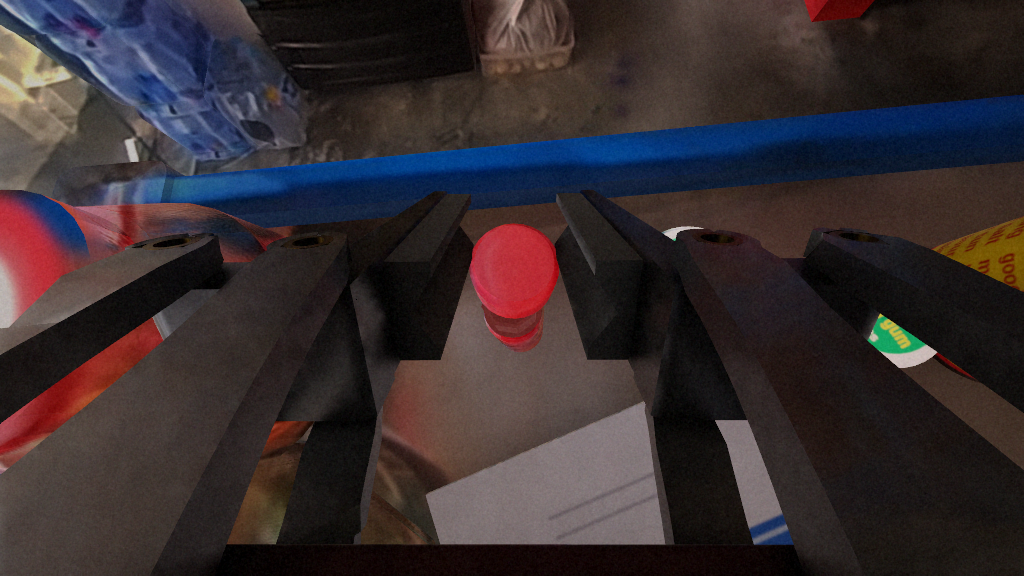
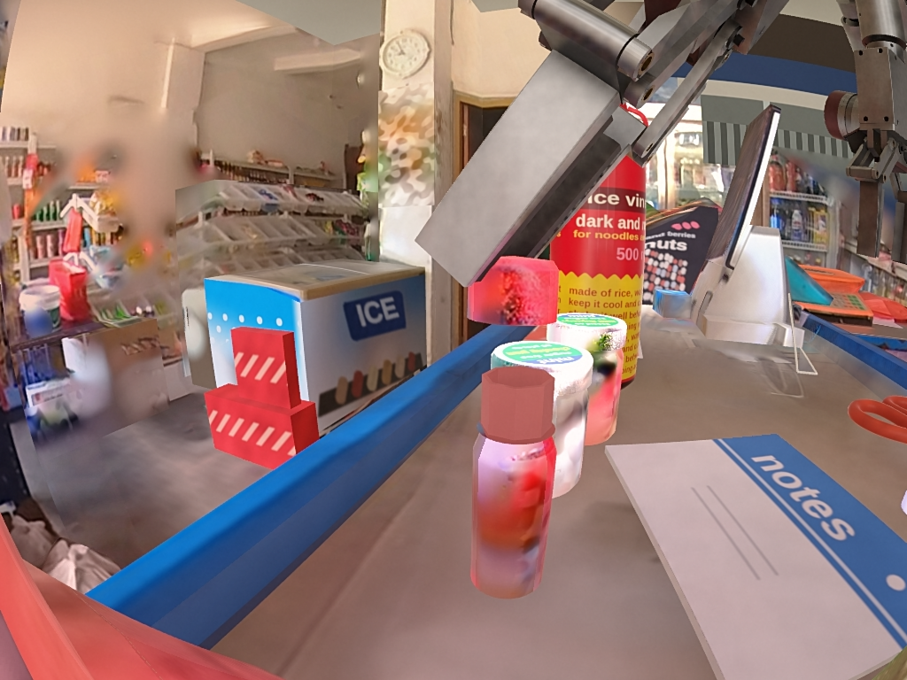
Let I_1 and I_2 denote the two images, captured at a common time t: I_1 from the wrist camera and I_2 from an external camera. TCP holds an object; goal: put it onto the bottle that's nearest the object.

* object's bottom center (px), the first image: (514, 279)
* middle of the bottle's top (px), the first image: (509, 299)
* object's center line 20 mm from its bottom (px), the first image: (514, 261)
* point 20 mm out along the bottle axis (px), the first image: (505, 287)
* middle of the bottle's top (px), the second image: (518, 376)
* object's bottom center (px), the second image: (511, 319)
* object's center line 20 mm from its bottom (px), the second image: (514, 257)
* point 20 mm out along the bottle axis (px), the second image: (520, 315)
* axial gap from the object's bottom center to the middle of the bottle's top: 17.8 mm
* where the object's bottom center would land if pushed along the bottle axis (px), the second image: (510, 372)
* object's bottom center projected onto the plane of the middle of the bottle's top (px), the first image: (517, 291)
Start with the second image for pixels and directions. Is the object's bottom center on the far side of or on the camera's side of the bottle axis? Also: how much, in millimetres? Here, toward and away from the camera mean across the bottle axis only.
far side, 4.0 mm
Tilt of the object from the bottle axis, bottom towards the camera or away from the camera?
towards
